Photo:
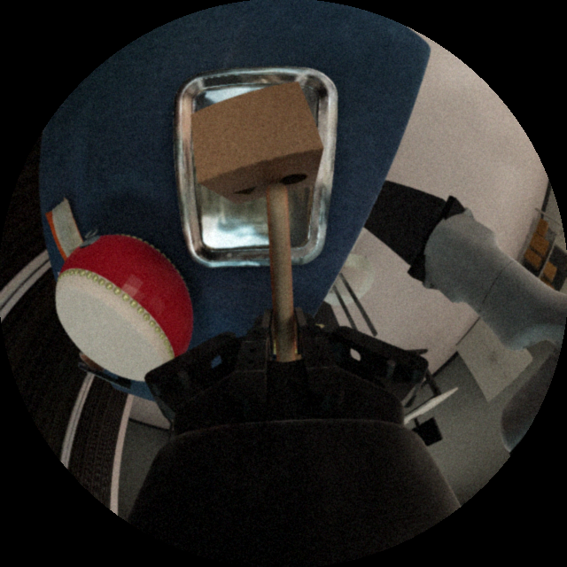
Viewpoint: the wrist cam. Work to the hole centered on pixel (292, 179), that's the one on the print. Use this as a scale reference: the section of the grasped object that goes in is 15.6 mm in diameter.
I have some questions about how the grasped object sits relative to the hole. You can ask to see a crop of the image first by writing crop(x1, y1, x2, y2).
crop(240, 160, 340, 260)
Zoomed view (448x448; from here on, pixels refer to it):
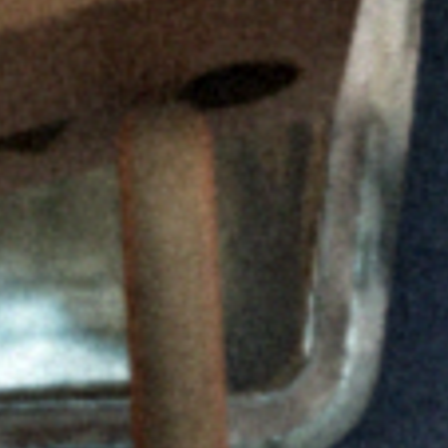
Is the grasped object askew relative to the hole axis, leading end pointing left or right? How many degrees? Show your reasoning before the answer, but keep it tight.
Leading end at [162, 107]
30 mm back along its center line: [171, 281]
If it were straight, that would be at [202, 277]
The difference has a component of 30.2 px left
At about 6.12 px/mm, that's 30.2 / 6.12 = 4.9 mm
Its rear end leans asin(4.9 / 30) = 9° that way, so its leading end points right
=> Right, 9 degrees
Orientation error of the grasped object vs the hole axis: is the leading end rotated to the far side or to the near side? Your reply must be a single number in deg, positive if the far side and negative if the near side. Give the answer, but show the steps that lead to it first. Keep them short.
If it were straight, the grasped object would be seen about 72° from end-on
It's seen about 70° from end-on
Its rear end leans 72 - 70 = 2° to the near side, so its leading end points to the far side
=> 2
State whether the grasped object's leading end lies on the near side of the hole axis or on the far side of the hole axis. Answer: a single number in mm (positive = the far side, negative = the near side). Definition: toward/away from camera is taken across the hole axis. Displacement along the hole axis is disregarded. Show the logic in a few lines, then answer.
Leading end at [162, 107], hole at [235, 86]
Gap along the axis ≈ 1.6 mm
Pushed straight in, it lands at [160, 99]
Its miss has a component of 3.9 px to the near side
Scale that way ≈ 1.87 px/mm
Offset = 3.9 / 1.87 = 2.1 mm
=> -2.1
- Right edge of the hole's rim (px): [298, 73]
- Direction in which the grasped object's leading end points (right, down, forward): [-0.05, -0.99, -0.16]
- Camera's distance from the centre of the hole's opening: 15.5 cm
